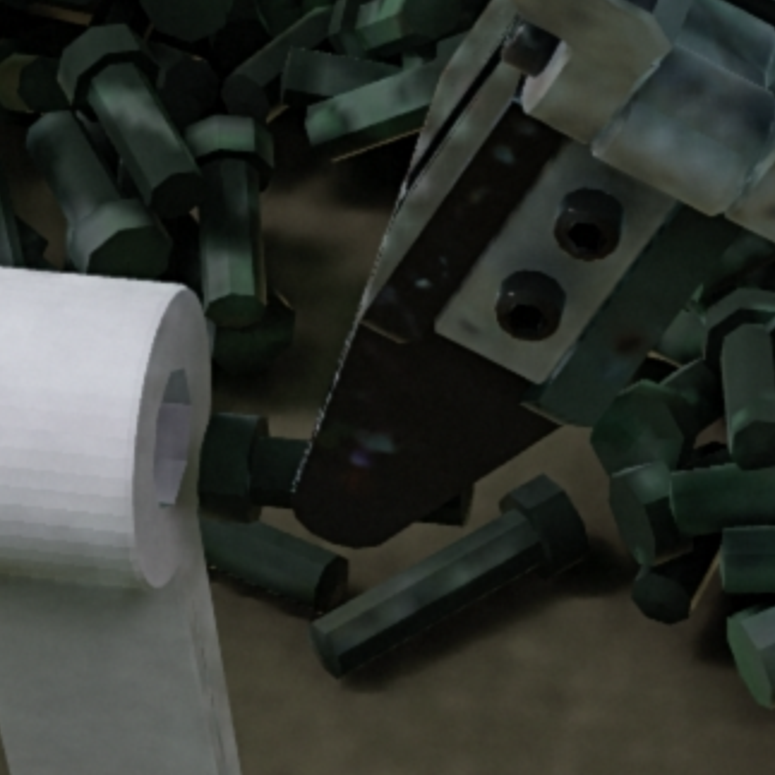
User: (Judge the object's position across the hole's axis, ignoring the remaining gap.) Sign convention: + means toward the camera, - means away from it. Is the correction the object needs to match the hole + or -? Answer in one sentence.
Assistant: The correction is +.

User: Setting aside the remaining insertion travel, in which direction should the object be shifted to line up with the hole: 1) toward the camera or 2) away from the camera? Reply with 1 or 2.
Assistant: 1

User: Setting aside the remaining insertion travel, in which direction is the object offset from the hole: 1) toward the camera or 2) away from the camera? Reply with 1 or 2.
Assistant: 2

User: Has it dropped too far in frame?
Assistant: Yes

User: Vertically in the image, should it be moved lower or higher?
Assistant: Higher
